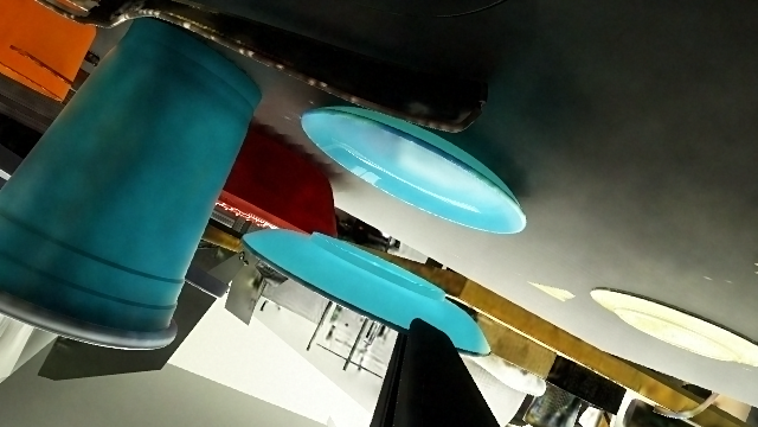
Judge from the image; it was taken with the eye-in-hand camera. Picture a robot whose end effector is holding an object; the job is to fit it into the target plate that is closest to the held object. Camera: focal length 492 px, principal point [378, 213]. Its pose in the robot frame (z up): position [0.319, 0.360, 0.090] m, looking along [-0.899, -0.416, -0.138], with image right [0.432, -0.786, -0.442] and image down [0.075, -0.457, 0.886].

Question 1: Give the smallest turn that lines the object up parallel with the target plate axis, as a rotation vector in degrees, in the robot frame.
[-4, 5, 0]
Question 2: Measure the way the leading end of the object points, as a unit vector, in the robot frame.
[0.08, 0.07, -0.99]
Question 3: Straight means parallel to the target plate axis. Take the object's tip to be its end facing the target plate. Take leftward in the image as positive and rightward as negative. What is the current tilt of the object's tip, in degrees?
2°
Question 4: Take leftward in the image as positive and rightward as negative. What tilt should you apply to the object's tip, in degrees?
-2°
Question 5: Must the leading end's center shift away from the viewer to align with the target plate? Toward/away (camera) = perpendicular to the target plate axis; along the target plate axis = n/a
Yes
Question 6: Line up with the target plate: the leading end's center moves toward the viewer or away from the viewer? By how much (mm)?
11.9 mm away
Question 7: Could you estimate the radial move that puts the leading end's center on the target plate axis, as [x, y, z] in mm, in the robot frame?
[-12.5, -1.6, 0.0]
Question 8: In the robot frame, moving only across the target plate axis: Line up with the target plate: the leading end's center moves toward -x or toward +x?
-x
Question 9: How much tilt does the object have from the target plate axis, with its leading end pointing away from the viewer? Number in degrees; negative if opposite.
-6
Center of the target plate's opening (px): [409, 178]
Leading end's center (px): [380, 261]
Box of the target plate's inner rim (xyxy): [306, 115, 517, 231]
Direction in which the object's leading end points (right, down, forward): [0.42, -0.91, 0.03]
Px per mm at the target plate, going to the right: 2.5
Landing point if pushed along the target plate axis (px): [421, 176]
